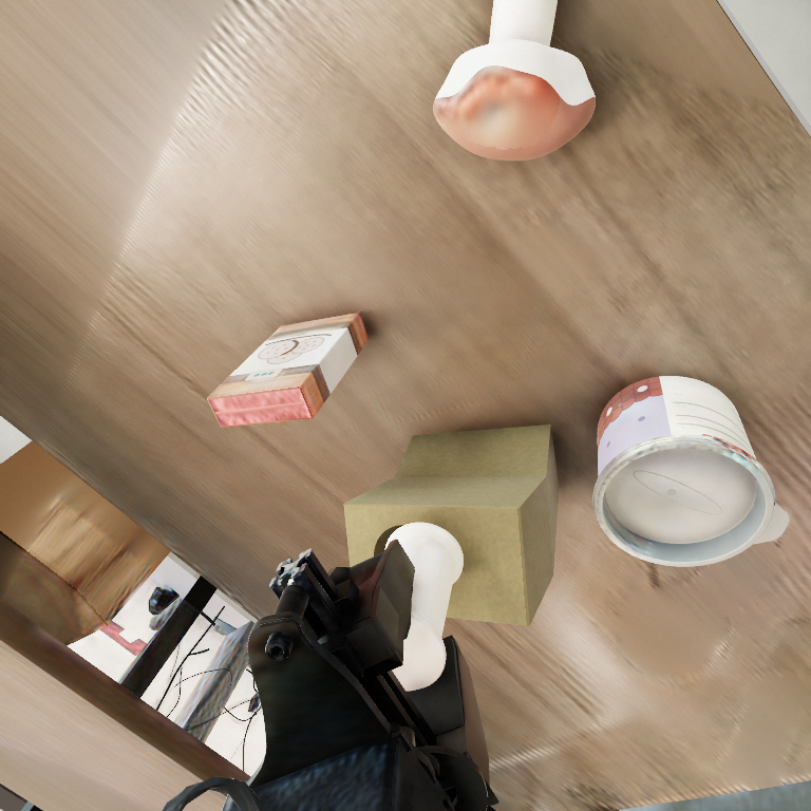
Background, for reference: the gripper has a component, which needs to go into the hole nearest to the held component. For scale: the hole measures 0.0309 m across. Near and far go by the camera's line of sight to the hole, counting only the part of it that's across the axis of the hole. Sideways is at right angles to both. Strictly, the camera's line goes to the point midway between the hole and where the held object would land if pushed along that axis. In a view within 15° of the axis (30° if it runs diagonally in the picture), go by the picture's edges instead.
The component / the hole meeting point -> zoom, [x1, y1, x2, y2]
[340, 420, 550, 630]
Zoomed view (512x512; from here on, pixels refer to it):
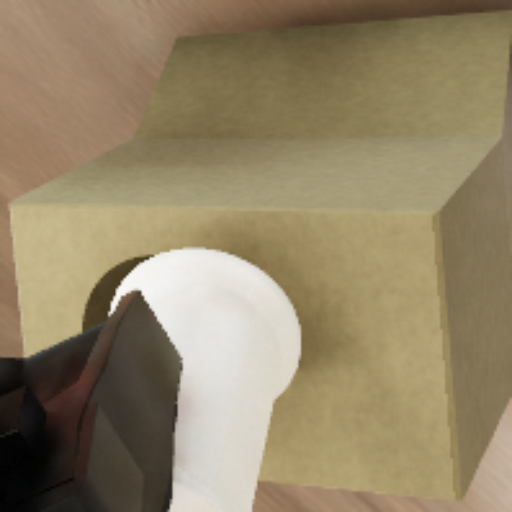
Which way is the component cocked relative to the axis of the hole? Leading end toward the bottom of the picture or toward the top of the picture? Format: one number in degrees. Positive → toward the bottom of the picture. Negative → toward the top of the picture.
-18
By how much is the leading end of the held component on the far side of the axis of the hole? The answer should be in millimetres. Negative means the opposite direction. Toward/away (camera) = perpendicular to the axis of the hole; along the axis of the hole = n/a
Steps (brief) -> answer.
Leading end at [205, 330], hole at [163, 345]
Gap along the axis ≈ 11.6 mm
Pushed straight in, it lands at [231, 306]
Its miss has a component of 76.5 px nearer to the camera
Scale that way ≈ 5.25 px/mm
Offset = 76.5 / 5.25 = 14.6 mm
Final answer: -14.6
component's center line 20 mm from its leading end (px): [181, 413]
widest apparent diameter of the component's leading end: 194 px
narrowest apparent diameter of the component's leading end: 158 px
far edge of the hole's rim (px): [106, 396]
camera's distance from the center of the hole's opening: 24.7 cm
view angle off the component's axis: 37 deg
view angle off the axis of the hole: 32 deg
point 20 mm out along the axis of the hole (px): [112, 390]
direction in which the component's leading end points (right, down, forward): [0.20, -0.36, 0.91]
